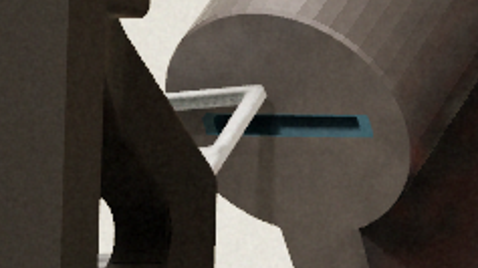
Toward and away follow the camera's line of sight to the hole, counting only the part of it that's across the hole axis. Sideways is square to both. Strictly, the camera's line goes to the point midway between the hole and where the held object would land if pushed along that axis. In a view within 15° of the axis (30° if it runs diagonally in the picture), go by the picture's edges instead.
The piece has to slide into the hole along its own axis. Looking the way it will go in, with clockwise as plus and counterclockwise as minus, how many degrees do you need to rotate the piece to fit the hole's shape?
+6°
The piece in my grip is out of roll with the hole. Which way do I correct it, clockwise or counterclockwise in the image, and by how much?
Clockwise, by 6°.
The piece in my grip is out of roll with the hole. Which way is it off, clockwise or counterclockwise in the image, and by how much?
Counterclockwise, by 6°.
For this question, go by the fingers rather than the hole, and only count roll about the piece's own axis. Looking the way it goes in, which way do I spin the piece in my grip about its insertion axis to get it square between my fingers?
Clockwise
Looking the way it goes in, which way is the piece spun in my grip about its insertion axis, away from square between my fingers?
Counterclockwise
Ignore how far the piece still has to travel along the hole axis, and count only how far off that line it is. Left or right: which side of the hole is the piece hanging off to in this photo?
left
